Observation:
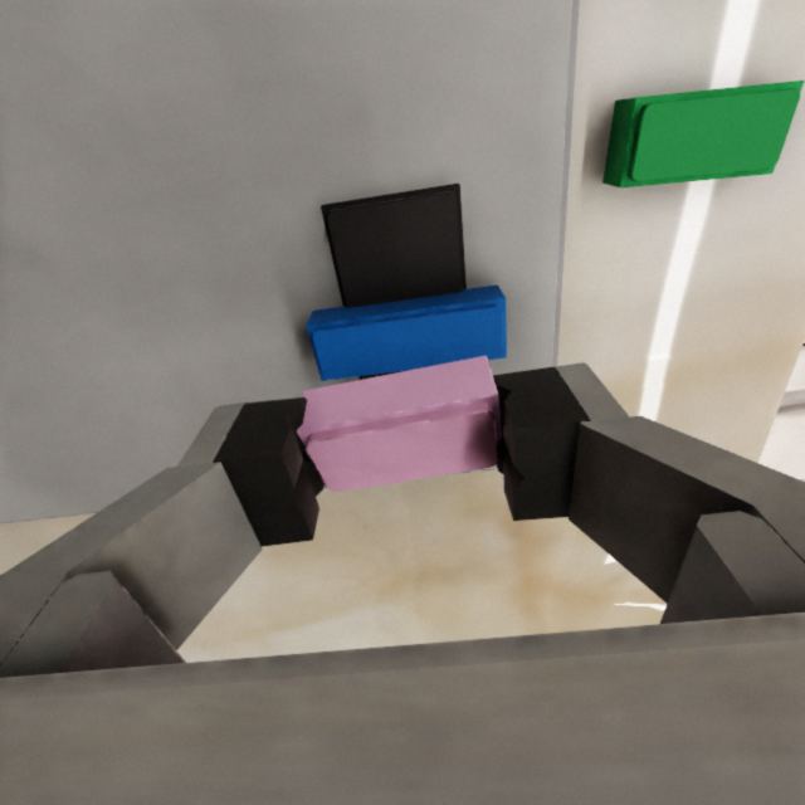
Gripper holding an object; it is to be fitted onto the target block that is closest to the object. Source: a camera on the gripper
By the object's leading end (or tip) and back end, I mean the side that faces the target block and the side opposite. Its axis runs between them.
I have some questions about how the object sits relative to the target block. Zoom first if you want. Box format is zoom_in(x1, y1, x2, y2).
zoom_in(220, 180, 620, 580)
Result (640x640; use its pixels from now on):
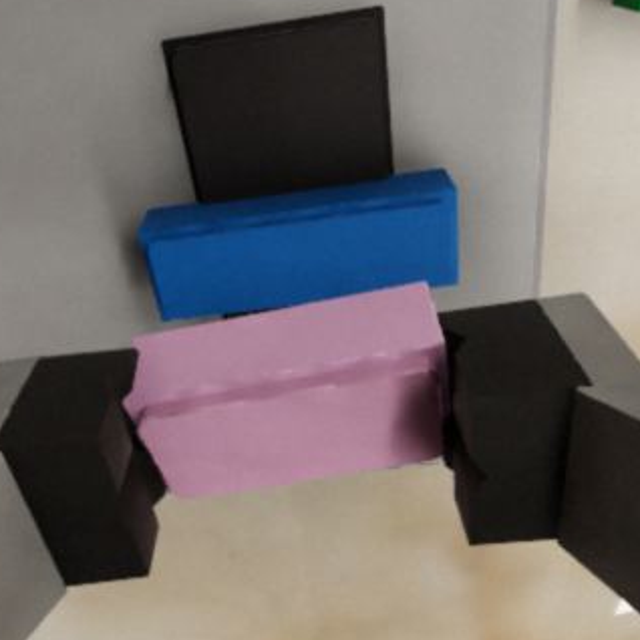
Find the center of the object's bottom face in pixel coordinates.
(291, 363)
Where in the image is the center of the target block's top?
(301, 264)
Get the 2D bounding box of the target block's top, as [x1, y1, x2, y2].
[142, 199, 454, 323]
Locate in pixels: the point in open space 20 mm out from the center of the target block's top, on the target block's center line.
(304, 331)
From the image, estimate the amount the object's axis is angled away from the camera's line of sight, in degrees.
43 degrees
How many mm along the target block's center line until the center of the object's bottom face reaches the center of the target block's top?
30.2 mm
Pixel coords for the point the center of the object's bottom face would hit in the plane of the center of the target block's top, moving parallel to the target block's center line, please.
(290, 253)
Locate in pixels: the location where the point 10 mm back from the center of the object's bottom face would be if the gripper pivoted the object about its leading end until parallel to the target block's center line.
(291, 417)
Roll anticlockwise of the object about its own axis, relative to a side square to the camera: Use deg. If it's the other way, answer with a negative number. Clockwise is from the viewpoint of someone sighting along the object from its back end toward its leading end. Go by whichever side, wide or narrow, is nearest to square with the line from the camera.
+10
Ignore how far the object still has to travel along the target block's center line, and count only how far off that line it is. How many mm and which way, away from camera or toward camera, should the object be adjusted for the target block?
1.9 mm away from the camera.
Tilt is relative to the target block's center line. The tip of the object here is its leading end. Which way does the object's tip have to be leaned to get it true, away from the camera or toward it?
Away
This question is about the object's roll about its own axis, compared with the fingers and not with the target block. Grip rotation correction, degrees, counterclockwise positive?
-5°
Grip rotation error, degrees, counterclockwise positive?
+5°
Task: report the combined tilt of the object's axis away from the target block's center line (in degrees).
10 degrees
